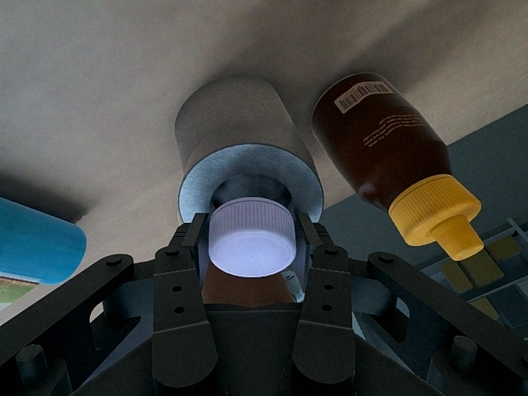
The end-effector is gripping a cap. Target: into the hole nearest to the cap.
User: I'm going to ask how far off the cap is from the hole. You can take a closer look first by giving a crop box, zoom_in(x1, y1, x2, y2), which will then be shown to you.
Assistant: zoom_in(140, 110, 310, 280)
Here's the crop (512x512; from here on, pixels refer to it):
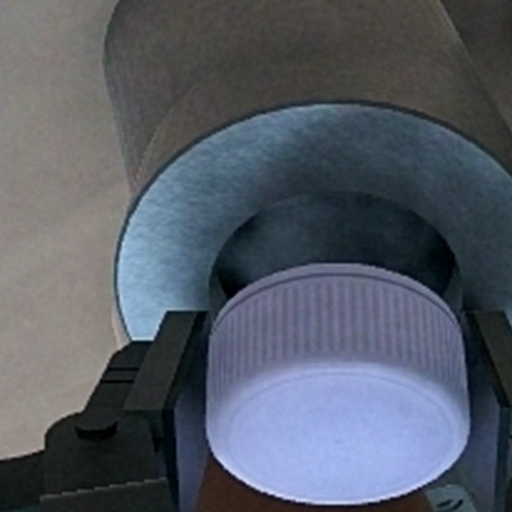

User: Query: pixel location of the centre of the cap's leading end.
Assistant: [336, 344]

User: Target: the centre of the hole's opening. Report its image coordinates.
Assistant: [336, 299]

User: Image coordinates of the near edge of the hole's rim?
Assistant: [334, 190]

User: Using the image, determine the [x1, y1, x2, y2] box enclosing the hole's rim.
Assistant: [208, 190, 462, 392]

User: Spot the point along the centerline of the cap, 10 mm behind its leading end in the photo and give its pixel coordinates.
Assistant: [336, 393]

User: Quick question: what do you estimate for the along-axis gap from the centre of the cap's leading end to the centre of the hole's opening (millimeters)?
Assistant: 6.3

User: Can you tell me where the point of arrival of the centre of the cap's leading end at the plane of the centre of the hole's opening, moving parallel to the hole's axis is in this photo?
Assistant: [335, 320]

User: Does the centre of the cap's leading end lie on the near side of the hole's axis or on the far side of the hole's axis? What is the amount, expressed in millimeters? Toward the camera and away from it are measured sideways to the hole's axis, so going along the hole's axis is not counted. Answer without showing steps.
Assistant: 4.6 mm to the far side

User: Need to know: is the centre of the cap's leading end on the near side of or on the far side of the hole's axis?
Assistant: Far side

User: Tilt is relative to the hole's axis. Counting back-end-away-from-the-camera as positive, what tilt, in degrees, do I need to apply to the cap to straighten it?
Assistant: -11 degrees

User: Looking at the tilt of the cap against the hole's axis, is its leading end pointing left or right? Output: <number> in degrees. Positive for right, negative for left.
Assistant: 1
